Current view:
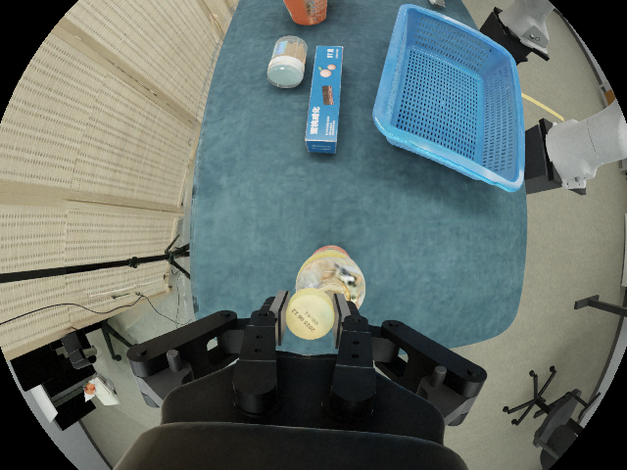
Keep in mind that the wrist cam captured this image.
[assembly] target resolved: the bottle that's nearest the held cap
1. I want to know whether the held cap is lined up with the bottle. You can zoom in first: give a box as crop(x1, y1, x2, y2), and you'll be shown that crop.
crop(240, 250, 370, 380)
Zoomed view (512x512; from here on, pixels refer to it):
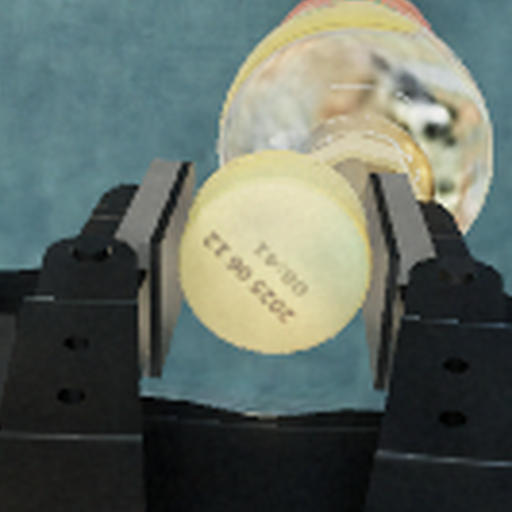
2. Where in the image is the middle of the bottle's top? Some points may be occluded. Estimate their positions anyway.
(355, 213)
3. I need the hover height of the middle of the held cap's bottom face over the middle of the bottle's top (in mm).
16
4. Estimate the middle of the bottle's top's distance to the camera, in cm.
17.1 cm
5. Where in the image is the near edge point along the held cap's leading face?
(288, 150)
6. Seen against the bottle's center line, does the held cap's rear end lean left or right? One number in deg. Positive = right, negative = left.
4
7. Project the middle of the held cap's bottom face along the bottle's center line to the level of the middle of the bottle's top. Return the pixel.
(284, 209)
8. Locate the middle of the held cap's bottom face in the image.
(276, 236)
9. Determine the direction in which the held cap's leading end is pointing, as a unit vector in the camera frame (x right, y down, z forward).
[0.01, 0.00, 1.00]
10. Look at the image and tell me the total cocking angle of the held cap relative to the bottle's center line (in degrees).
4
